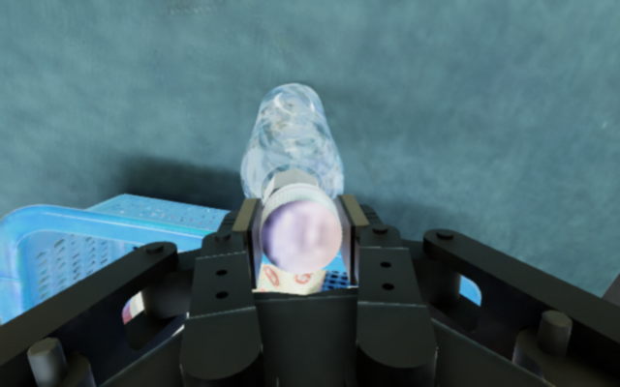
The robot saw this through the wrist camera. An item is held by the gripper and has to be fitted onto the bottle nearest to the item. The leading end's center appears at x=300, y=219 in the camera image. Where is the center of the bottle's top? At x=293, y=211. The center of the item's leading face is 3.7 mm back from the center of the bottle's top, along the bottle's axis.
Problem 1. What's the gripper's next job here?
Swing the item's back end 9° away from the viewer, pivoting on its leading end. Shift the item 2.8 mm to the left and 1.8 mm toward the viewer. Then push it straight on.
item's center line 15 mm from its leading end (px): x=300, y=233
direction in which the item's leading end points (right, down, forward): [-0.05, -0.30, 0.95]
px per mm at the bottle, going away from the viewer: 2.0
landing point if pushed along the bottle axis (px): x=299, y=214
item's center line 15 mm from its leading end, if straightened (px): x=301, y=238
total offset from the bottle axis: 3.4 mm
